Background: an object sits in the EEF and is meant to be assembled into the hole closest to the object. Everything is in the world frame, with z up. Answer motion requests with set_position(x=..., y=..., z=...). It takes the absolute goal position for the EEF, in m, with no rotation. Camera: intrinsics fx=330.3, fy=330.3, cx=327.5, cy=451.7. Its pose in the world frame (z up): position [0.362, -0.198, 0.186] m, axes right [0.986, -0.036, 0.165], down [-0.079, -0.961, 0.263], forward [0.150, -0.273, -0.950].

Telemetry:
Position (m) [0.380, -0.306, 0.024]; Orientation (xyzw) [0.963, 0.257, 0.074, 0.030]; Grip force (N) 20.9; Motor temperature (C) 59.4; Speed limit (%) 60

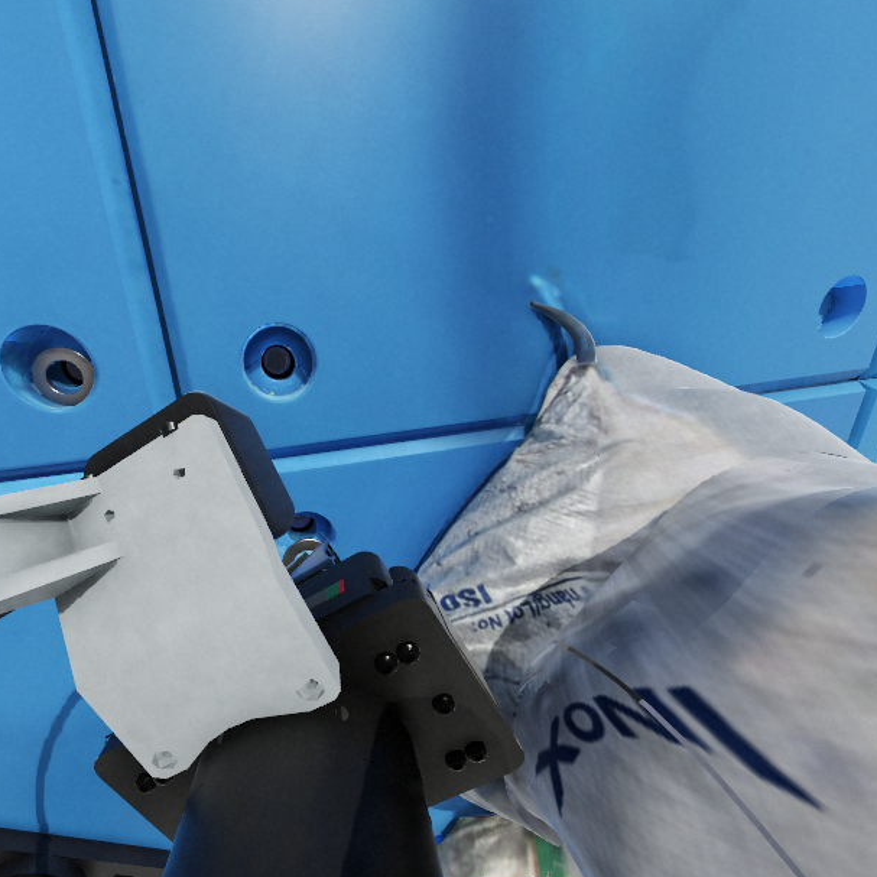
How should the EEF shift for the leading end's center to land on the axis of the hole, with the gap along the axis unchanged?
set_position(x=0.380, y=-0.304, z=0.024)
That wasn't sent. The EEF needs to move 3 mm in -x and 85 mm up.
set_position(x=0.377, y=-0.306, z=0.109)
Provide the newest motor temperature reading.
59.4 C
